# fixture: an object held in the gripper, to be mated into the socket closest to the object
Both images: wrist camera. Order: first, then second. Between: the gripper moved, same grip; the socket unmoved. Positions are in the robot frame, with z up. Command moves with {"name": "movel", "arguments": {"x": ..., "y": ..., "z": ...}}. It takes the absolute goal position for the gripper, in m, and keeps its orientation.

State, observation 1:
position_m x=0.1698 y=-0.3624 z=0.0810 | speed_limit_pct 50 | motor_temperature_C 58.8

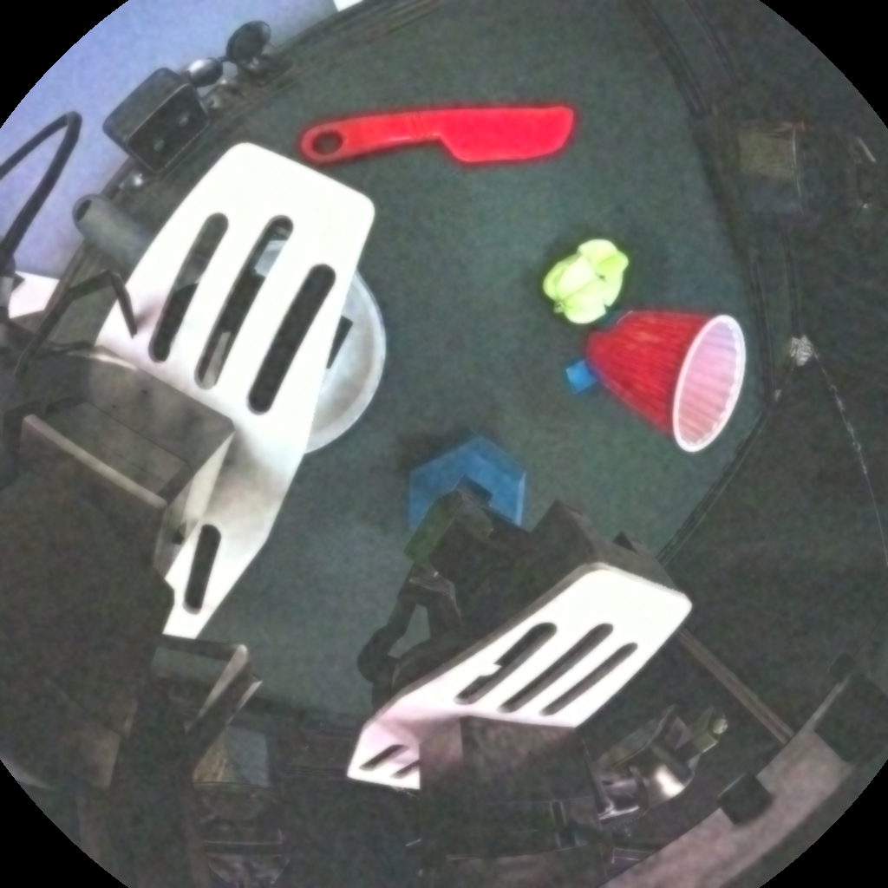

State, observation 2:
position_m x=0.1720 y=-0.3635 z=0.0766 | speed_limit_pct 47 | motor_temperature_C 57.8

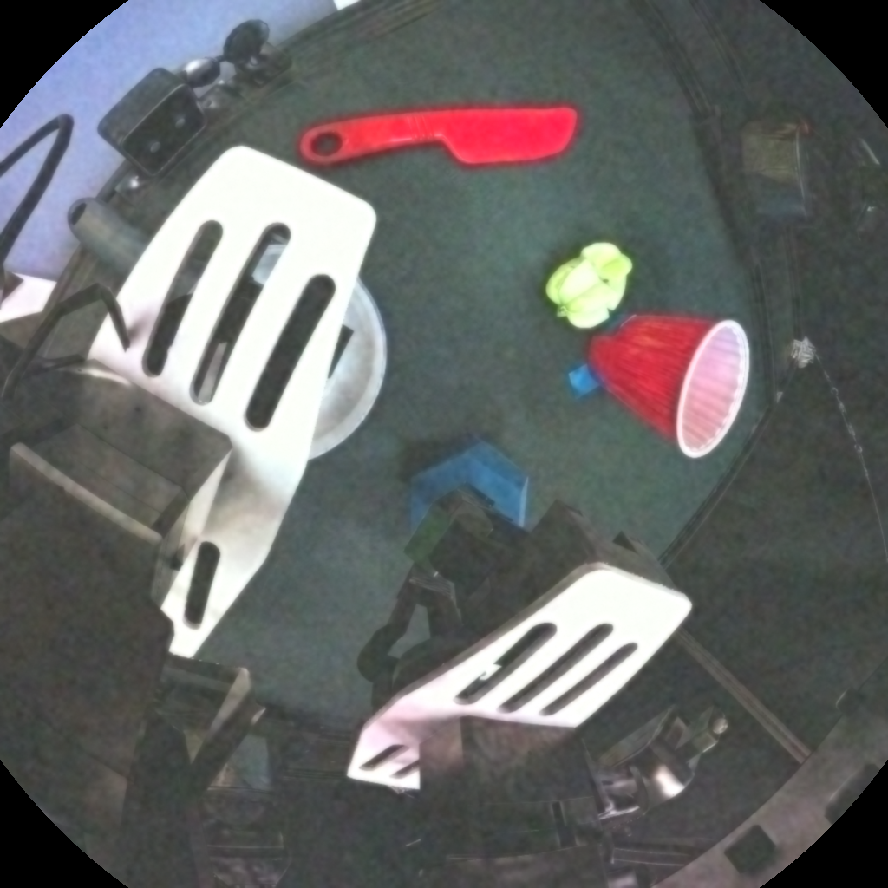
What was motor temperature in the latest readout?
57.8 C
